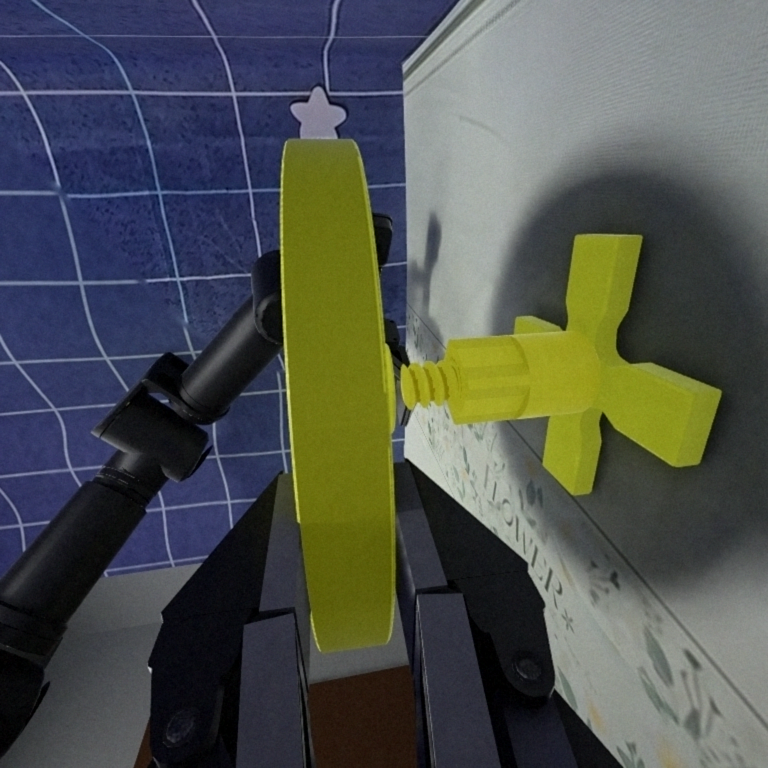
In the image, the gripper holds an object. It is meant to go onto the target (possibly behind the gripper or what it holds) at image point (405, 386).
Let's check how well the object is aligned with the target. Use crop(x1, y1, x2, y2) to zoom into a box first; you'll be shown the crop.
crop(270, 310, 430, 470)
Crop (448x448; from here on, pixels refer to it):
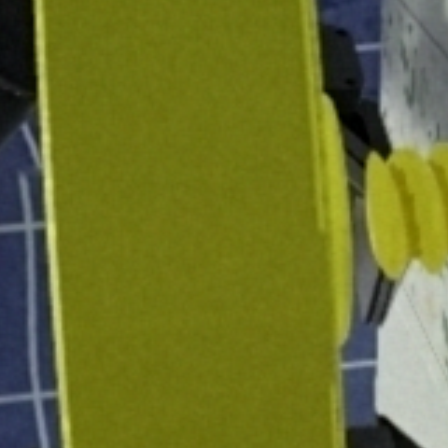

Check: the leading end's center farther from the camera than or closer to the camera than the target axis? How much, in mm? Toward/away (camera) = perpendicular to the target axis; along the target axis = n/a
Unclear from this view: somewhere between 5.0 mm closer and 6.0 mm farther. I'd look again from closer, or from another side.

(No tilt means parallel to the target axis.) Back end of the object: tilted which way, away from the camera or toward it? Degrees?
Away from the camera, 2°
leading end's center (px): [332, 219]
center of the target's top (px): [378, 214]
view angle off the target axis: 78°
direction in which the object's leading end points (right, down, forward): [0.99, -0.07, 0.12]
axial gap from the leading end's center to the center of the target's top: 8.3 mm
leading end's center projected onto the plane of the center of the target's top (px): [382, 215]
